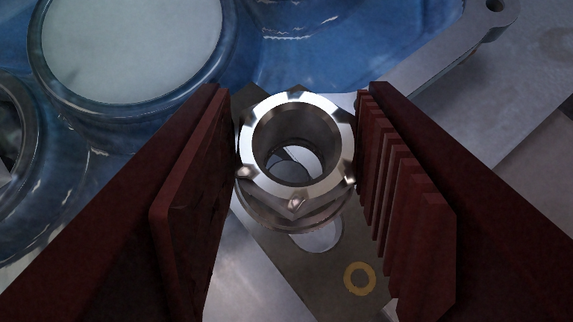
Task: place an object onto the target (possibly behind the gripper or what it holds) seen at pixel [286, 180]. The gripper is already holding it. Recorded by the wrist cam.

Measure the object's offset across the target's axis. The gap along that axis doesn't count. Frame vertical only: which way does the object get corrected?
Toward the top

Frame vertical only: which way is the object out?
Toward the bottom

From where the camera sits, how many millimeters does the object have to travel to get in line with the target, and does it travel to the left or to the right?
1.9 mm, to the left

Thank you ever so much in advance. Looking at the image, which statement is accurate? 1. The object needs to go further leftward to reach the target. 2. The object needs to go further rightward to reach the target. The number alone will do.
1

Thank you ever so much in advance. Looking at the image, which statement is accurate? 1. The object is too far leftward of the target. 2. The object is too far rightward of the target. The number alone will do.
2
